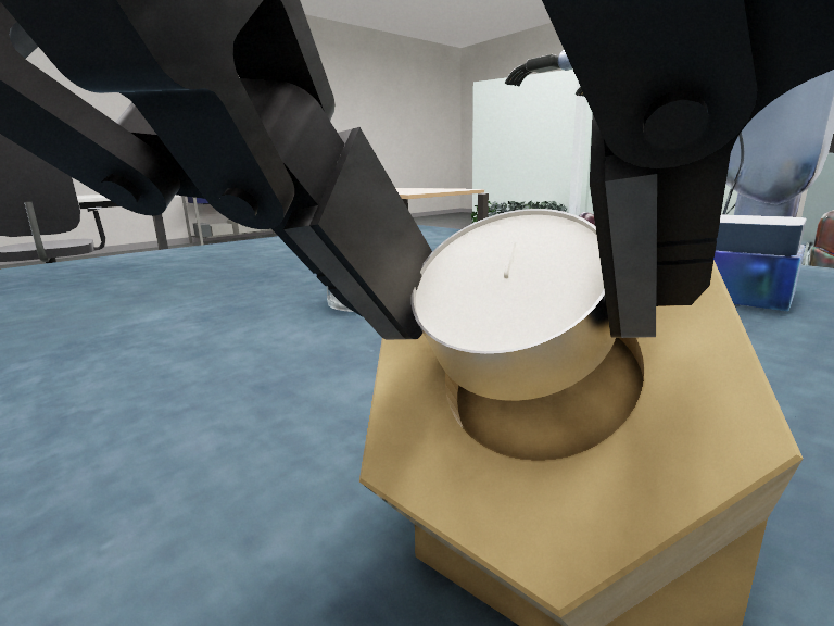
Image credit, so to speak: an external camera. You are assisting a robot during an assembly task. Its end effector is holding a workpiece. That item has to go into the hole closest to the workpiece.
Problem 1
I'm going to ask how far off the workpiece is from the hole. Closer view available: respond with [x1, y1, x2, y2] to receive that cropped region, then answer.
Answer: [270, 206, 690, 626]
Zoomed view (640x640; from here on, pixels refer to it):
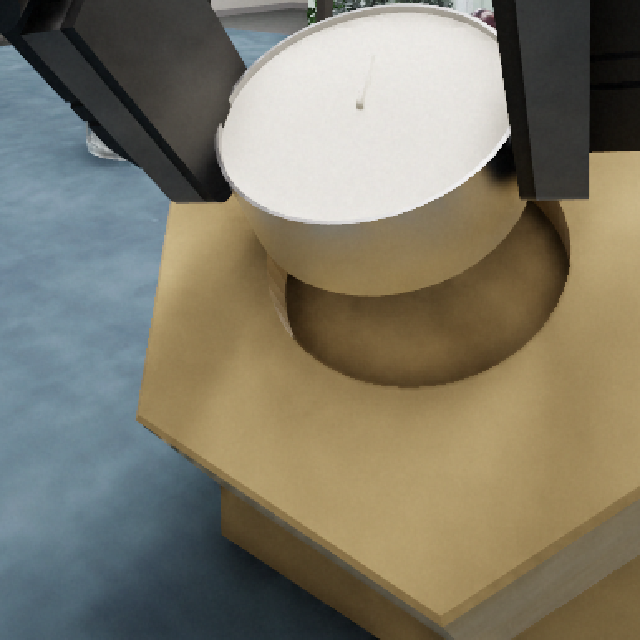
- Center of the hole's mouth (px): x=406, y=243
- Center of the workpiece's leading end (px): x=382, y=178
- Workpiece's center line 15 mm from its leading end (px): x=357, y=100
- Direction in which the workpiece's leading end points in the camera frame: [0.36, 0.66, 0.67]
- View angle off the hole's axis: 33°
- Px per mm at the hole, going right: 7.4
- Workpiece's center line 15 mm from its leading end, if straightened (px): x=357, y=106
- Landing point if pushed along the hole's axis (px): x=391, y=204

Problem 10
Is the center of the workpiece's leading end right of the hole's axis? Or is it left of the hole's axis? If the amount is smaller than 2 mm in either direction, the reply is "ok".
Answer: ok

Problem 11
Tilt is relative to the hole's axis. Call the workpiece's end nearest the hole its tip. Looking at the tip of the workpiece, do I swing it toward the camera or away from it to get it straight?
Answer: Away

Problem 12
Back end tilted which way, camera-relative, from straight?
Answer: Away from the camera.

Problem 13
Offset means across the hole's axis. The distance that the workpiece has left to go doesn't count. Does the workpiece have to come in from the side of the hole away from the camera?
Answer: Yes
